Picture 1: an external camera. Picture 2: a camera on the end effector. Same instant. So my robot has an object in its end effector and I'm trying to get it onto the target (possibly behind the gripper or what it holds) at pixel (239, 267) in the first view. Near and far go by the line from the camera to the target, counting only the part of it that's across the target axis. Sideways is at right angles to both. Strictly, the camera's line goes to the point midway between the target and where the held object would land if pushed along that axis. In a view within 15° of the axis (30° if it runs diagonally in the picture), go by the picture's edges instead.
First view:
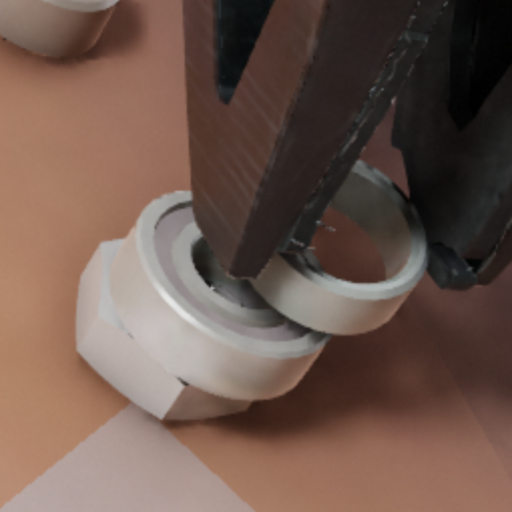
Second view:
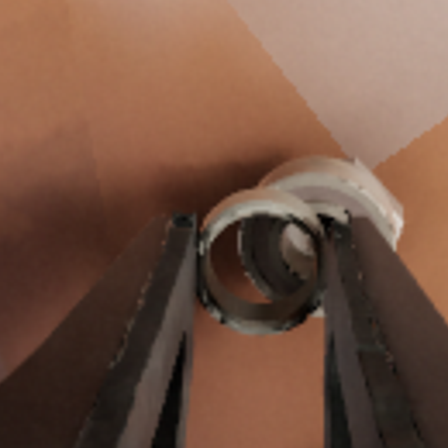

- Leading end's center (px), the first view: [316, 261]
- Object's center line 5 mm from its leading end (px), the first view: [337, 231]
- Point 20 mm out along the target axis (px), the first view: [333, 120]
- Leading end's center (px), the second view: [262, 251]
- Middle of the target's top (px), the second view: [316, 248]
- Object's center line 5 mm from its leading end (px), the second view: [261, 264]
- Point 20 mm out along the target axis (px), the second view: [304, 333]
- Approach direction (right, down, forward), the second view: [0.12, -0.25, 0.96]
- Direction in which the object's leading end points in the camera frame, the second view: [0.01, -0.11, 0.99]
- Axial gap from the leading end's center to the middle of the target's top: 3 mm
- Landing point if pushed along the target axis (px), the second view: [265, 241]
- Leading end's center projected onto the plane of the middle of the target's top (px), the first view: [303, 280]
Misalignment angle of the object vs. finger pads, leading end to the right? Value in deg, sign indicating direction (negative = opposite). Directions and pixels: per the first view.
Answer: -0.4
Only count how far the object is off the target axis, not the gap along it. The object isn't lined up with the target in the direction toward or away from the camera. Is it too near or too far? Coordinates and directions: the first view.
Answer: Too far
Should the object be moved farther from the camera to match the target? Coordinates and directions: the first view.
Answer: No
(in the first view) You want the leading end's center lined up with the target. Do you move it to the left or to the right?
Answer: Left
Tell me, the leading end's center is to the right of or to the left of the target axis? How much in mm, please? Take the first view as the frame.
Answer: 6 mm right
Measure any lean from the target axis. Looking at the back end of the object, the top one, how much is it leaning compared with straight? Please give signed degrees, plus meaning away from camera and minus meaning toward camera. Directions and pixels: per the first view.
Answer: -9.8°
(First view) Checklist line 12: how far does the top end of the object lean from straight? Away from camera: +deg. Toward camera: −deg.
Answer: -9.8°
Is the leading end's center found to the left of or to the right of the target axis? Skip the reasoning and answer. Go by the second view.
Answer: Left
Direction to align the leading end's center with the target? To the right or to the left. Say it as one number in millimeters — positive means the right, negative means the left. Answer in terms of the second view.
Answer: 7
